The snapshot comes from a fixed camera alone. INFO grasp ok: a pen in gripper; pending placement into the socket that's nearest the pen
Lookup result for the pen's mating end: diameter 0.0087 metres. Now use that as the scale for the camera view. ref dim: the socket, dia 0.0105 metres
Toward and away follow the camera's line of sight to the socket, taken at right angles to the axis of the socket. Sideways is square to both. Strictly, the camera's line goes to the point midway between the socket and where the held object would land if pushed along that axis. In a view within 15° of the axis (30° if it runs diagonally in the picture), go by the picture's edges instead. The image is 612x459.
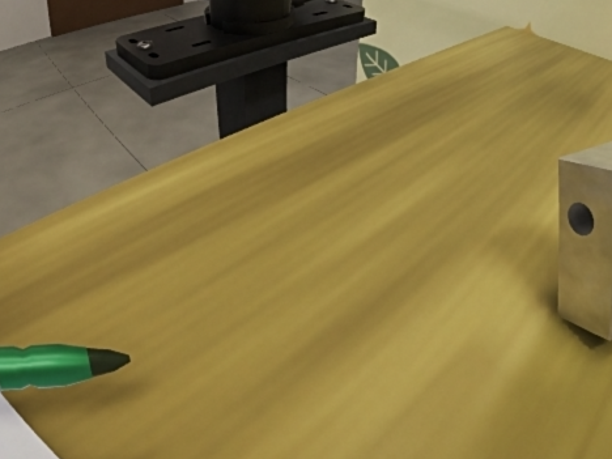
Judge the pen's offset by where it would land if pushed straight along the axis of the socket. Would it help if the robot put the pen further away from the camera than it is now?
No

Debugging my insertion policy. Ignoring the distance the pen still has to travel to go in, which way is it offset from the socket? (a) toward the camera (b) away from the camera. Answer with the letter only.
b

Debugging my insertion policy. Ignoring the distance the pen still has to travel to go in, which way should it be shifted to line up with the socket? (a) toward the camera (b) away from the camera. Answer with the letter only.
a

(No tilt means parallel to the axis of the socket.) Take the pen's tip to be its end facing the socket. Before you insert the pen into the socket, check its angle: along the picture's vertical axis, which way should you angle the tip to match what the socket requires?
Up

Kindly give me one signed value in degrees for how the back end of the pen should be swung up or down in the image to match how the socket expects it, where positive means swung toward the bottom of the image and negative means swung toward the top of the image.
+4.0°

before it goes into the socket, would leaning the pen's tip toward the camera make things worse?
no

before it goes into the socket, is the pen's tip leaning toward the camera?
no

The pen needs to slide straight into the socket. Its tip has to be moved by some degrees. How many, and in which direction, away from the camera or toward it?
14.6 degrees, toward the camera.
